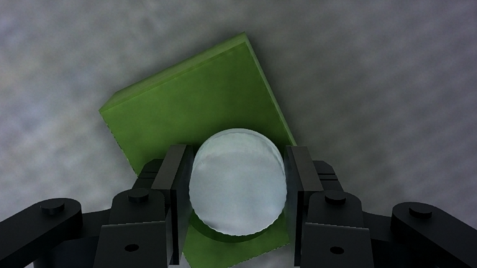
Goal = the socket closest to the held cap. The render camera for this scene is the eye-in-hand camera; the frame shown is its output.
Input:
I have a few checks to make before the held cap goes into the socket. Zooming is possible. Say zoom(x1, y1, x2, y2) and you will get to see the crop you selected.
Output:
zoom(130, 8, 390, 268)
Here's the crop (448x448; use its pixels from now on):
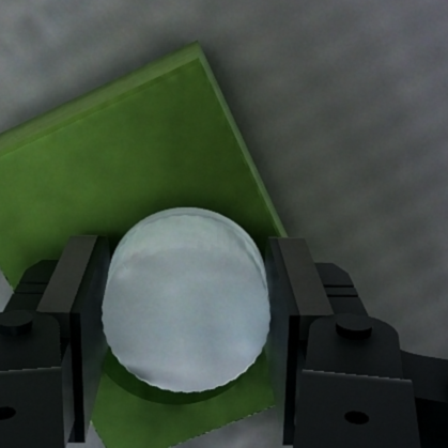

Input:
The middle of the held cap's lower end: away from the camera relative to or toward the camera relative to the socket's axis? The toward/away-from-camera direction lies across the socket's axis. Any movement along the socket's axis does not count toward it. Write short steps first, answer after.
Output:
Leading end at (187, 282), socket at (175, 326)
Gap along the axis ≈ 2.1 mm
Pushed straight in, it lands at (187, 277)
Its miss has a component of 48.4 px toward the camera
Scale that way ≈ 4.6 px/mm
Offset = 48.4 / 4.6 = 10.5 mm
Answer: toward
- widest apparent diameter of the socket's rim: 179 px
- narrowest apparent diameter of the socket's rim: 162 px
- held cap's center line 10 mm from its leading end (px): (185, 305)
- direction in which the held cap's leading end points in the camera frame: [0.03, -0.35, 0.94]
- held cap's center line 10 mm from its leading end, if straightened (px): (186, 304)
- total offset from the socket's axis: 10.7 mm
